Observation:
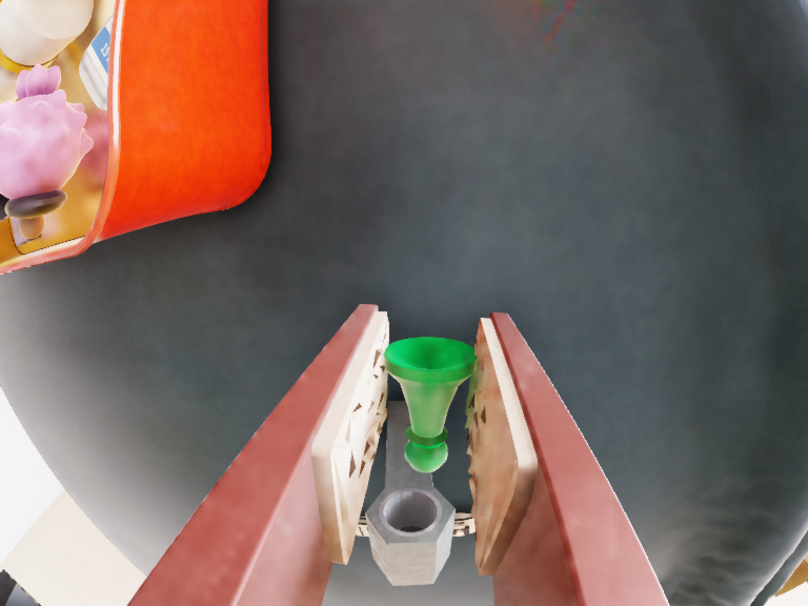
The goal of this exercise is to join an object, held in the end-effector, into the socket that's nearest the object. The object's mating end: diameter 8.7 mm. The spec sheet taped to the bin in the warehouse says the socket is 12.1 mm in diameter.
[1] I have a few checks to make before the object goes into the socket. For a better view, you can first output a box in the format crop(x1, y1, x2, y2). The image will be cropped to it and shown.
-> crop(360, 310, 640, 590)
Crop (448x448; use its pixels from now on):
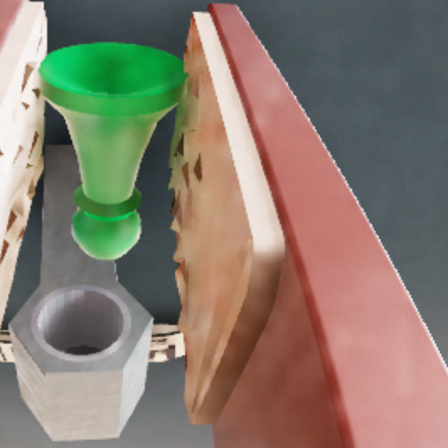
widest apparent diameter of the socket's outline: 86 px
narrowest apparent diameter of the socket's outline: 65 px
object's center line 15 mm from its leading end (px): [109, 154]
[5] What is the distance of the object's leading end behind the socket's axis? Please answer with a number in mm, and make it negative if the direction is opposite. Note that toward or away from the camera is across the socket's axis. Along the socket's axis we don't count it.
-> 2.9
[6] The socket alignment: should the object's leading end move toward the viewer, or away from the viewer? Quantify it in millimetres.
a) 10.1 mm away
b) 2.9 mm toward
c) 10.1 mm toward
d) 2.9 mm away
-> b
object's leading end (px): [104, 250]
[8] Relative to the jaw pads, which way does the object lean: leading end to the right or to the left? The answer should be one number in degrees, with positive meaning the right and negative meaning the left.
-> 2
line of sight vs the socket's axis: 36 degrees
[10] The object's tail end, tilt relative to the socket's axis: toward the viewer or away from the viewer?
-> away
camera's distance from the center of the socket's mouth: 8.5 cm
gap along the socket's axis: 12.3 mm
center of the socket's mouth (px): [81, 321]
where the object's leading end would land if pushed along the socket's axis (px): [103, 305]
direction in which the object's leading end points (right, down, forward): [-0.01, 0.97, 0.23]
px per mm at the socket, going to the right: 7.1
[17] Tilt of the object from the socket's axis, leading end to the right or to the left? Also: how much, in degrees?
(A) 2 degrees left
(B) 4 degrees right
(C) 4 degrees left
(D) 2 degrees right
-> A
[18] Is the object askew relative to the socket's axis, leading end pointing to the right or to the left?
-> left
